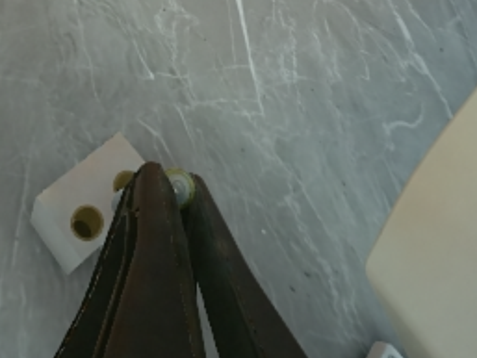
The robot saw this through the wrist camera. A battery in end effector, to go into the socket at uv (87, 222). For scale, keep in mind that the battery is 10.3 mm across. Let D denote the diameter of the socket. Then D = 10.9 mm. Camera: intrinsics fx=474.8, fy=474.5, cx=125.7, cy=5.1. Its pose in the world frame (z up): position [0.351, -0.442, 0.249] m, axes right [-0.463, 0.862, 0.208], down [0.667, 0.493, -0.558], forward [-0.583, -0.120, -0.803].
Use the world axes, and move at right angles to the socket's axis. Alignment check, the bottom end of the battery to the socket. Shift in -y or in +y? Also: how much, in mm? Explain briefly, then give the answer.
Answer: Move right ≈ -8.0 mm, along [-0.47, 0.88, 0.00]
Move down in the image ≈ -0.3 mm, along [0.88, 0.47, 0.00]
y: -8.0 × 0.88 + -0.3 × 0.47 = -7.2 mm
Final answer: 7.2 mm -y

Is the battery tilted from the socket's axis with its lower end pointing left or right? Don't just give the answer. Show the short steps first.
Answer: Lower end at (125, 205)
30 mm back along its center line: (158, 194)
If it were straight, that would be at (147, 182)
The difference has a component of 11.2 px right
At about 3.47 px/mm, that's 11.2 / 3.47 = 3.2 mm
Its back end leans asin(3.2 / 30) = 6° that way, so its lower end points left
Final answer: left

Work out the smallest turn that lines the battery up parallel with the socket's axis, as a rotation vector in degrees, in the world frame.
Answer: [8, -2, 0]

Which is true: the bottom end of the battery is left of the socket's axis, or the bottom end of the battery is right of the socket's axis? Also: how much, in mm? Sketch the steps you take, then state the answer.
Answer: Lower end at (125, 205), socket at (87, 222)
Gap along the axis ≈ 33.1 mm
Pushed straight in, it lands at (107, 224)
Its miss has a component of 20.6 px right
Scale that way ≈ 2.56 px/mm
Offset = 20.6 / 2.56 = 8.0 mm
Final answer: 8.0 mm right

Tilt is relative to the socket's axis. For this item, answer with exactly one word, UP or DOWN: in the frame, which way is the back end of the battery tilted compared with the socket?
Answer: DOWN

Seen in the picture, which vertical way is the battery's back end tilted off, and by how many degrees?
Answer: Down, 6°
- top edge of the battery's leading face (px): (125, 189)
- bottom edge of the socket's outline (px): (86, 238)
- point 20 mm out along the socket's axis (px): (95, 211)
